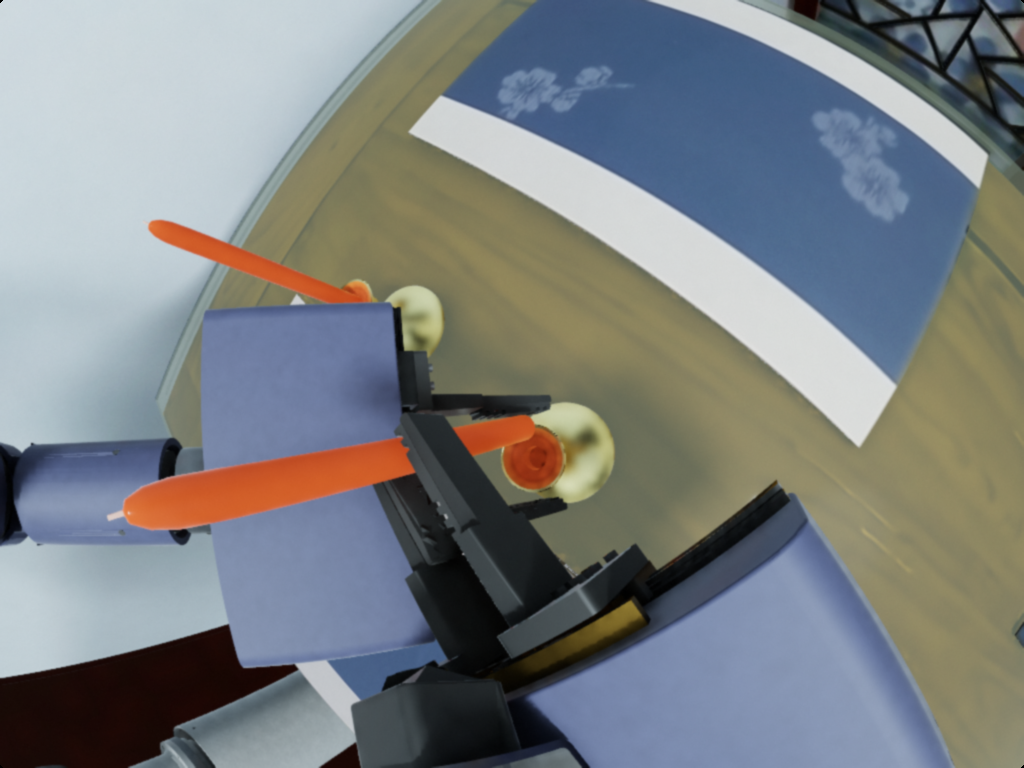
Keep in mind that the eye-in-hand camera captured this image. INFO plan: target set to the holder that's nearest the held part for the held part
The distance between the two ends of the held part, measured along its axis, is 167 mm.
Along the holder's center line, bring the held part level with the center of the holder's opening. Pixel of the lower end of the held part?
(540, 428)
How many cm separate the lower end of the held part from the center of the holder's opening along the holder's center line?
2.46 cm
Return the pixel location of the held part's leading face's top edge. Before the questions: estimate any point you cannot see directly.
(522, 414)
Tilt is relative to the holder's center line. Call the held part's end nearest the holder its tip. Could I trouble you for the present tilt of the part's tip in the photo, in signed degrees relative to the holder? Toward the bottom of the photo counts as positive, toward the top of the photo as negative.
-6°
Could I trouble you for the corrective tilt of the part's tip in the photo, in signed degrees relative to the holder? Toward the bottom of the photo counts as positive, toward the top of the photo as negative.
+6°
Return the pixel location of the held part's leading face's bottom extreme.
(525, 439)
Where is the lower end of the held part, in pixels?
(524, 427)
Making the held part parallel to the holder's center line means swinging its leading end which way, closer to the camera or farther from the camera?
Farther
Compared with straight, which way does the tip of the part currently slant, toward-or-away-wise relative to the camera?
Toward the camera
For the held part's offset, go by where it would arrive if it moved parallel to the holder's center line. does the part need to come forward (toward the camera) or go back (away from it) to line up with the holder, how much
back, 5.3 mm
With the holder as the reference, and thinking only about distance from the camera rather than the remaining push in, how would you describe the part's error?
Closer to the camera than the target
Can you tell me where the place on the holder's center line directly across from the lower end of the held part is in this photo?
(515, 461)
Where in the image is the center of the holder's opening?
(532, 458)
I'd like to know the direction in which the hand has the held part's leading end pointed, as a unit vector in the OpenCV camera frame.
[0.45, -0.02, 0.89]
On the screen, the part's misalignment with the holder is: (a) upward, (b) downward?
(a) upward
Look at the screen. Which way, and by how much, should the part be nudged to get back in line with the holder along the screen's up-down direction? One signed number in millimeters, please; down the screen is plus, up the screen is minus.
+15.3 mm
